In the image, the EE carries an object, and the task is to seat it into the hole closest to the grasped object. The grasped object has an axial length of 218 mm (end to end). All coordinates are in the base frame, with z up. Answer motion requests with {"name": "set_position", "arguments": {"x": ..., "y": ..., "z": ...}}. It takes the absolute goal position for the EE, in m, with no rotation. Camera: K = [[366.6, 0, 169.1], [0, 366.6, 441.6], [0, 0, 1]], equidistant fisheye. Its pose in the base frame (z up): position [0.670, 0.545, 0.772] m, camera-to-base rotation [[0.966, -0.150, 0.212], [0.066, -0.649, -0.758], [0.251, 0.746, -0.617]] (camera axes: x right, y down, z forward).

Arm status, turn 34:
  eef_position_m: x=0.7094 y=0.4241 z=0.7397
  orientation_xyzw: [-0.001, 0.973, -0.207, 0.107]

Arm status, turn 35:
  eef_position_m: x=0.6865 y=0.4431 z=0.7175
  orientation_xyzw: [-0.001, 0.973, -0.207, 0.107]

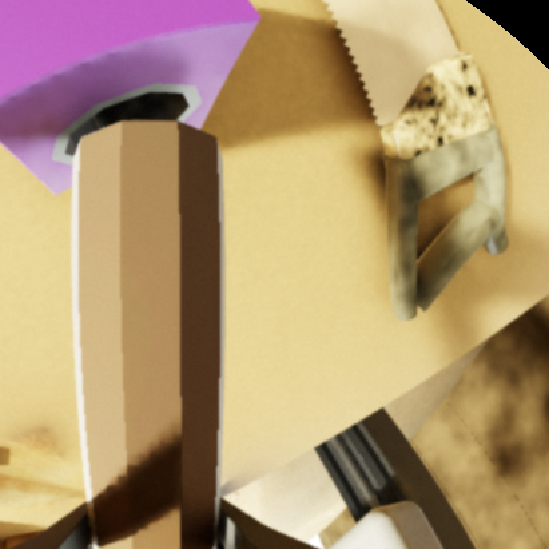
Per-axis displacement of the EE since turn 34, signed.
x=-0.0229 y=0.0190 z=-0.0222
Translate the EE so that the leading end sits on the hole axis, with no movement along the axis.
{"name": "set_position", "arguments": {"x": 0.6894, "y": 0.4377, "z": 0.7048}}
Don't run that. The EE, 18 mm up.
{"name": "set_position", "arguments": {"x": 0.6865, "y": 0.4431, "z": 0.7355}}
